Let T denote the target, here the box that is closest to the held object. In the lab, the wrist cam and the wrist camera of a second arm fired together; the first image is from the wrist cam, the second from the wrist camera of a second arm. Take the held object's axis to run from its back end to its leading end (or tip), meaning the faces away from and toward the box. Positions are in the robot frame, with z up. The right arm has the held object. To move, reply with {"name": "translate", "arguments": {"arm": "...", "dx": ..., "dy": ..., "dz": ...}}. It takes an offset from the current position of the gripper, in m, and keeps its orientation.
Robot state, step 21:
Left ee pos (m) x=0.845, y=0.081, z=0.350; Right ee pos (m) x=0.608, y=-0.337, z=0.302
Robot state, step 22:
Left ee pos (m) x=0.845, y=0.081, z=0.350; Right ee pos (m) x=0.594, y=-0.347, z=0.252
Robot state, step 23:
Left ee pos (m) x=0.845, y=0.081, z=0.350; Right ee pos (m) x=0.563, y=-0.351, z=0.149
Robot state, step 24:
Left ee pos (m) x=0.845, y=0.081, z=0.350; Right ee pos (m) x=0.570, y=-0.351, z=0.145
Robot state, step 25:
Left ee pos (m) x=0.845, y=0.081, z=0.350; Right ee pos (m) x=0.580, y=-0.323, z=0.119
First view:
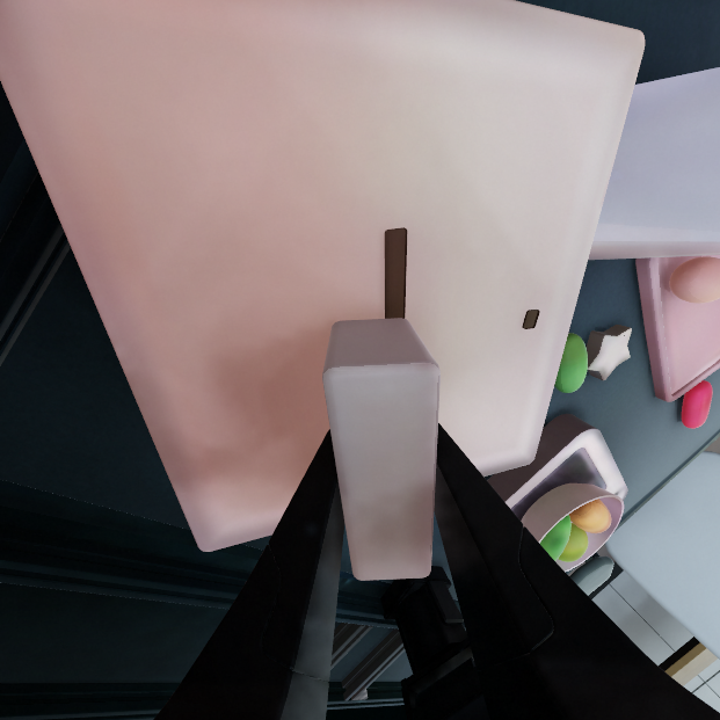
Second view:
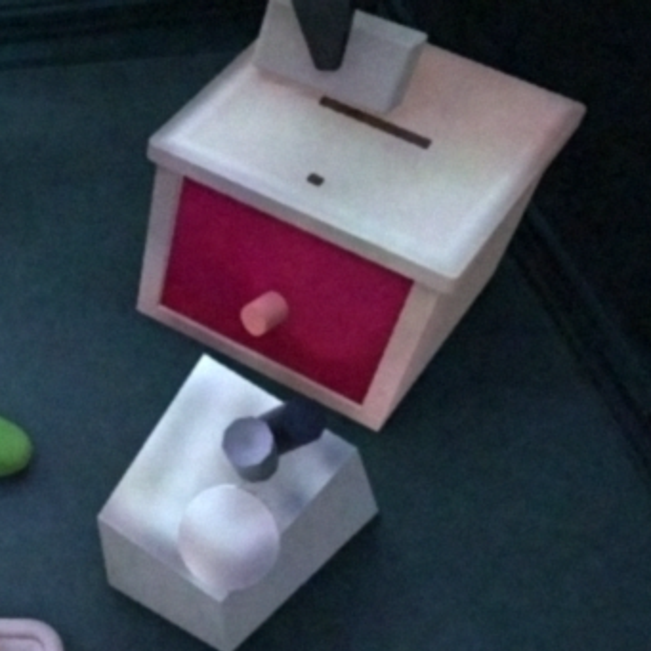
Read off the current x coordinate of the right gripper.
0.580
